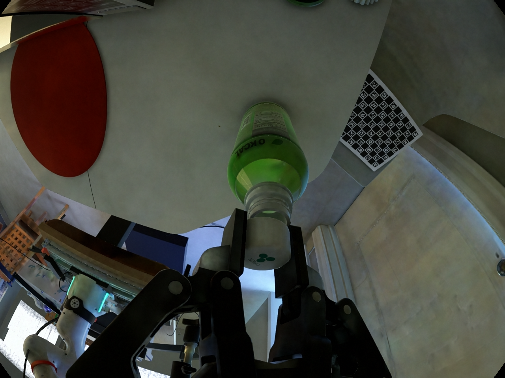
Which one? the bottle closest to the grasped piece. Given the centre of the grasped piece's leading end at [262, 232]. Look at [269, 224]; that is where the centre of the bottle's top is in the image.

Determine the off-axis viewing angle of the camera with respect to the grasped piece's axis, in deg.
55

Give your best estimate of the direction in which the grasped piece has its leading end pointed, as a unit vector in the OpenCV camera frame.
[0.04, -0.69, 0.72]

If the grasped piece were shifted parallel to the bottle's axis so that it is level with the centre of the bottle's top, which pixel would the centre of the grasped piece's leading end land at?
[262, 224]

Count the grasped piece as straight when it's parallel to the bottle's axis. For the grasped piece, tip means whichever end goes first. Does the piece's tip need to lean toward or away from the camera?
It needs to lean away from the camera.

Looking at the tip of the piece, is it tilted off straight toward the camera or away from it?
Toward

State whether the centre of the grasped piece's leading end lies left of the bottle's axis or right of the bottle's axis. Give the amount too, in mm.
3.9 mm left

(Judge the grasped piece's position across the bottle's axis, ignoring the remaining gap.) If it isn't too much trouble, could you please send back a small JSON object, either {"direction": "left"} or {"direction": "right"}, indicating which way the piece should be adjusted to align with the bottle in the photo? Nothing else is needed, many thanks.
{"direction": "right"}
